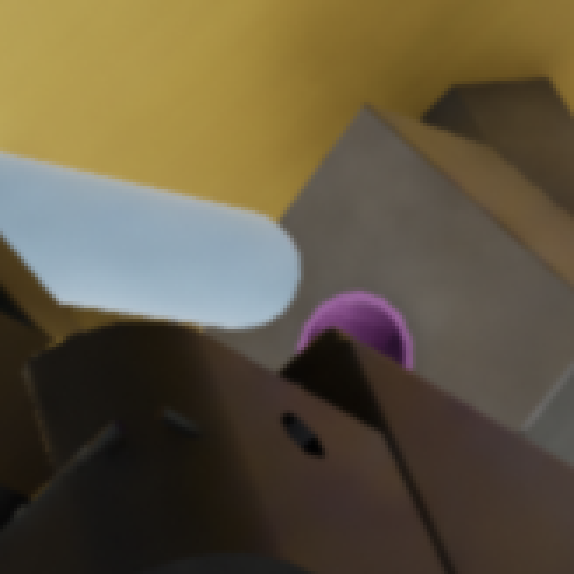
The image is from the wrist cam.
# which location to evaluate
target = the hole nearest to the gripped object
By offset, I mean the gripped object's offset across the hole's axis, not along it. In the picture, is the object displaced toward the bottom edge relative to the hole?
No
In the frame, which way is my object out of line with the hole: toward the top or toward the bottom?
top
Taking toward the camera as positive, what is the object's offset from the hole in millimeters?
6 mm
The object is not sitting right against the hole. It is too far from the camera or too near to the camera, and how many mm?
Too near to the camera, by 6 mm.
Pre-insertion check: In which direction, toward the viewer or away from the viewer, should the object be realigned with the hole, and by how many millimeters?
Away from the viewer, 6 mm
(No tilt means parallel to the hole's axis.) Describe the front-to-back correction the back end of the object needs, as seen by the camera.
Leaning away from the camera
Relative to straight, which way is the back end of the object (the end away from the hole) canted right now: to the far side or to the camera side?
Camera side
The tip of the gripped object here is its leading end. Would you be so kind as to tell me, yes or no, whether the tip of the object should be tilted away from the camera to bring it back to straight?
No
